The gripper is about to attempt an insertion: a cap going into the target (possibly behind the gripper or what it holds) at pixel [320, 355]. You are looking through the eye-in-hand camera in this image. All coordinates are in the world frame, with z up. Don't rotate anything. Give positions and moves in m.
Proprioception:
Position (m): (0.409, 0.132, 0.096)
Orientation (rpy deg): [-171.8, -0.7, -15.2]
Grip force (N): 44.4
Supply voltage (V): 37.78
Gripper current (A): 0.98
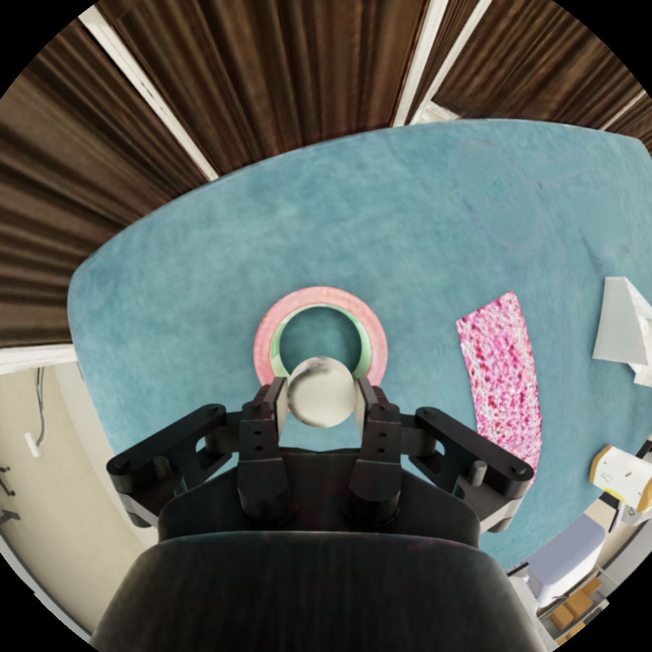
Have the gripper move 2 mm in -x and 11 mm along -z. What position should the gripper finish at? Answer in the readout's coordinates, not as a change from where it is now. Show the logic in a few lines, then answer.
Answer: Now at (0.409, 0.132, 0.096)
Move by (-0.002, 0.000, -0.011)
x: 0.409 - 0.002 = 0.407
y: 0.132 + 0.000 = 0.132
z: 0.096 - 0.011 = 0.085
So: (0.407, 0.132, 0.085)
